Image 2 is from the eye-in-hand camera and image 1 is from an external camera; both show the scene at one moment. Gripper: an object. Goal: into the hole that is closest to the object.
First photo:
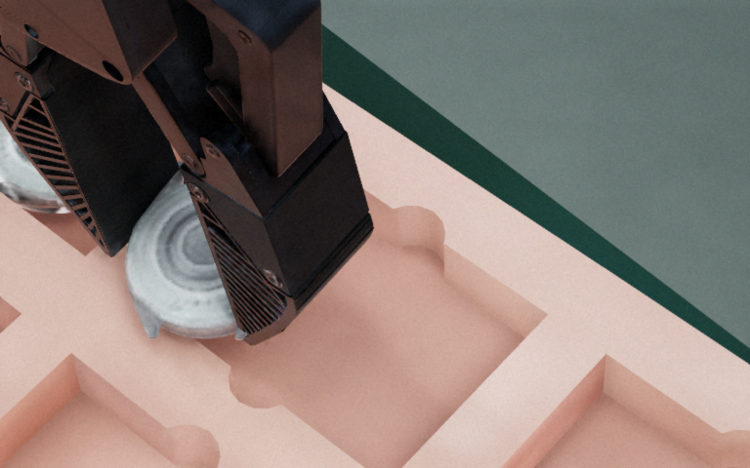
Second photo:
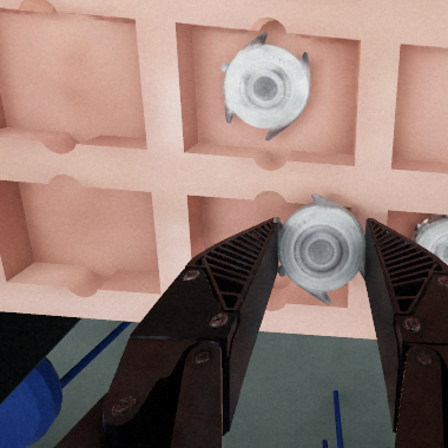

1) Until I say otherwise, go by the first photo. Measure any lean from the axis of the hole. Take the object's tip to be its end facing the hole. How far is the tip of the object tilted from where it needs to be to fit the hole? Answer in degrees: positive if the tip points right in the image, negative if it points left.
+7°
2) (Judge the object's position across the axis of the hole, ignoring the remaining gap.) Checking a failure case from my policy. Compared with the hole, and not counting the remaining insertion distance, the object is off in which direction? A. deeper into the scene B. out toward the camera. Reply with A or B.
A
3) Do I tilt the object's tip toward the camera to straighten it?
Yes.
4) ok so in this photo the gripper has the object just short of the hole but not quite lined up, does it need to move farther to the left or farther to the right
farther to the right
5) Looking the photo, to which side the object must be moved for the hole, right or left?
Right
